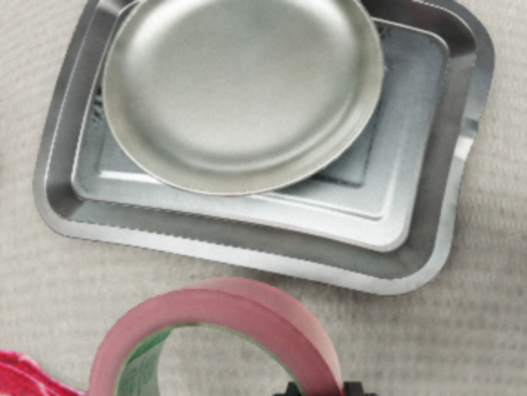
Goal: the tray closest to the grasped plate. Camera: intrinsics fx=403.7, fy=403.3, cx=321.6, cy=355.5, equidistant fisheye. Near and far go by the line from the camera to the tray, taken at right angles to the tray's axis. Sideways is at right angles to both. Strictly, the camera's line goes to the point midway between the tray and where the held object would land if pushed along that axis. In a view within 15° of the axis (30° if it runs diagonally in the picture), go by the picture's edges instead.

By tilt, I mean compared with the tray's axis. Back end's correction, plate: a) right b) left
b
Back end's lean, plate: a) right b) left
a
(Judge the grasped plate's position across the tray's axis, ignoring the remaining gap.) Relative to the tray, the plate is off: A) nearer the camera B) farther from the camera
B
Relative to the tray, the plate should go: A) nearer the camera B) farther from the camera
A
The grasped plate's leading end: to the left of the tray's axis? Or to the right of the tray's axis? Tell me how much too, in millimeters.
right, 5 mm
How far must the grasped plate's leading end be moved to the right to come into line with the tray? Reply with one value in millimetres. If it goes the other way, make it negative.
-5
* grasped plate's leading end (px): (240, 69)
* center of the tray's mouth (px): (242, 93)
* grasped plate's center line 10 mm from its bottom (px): (238, 61)
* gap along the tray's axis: 17 mm
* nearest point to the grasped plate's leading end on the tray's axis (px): (236, 82)
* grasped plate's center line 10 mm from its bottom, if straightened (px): (236, 61)
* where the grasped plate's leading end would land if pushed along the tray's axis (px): (246, 81)
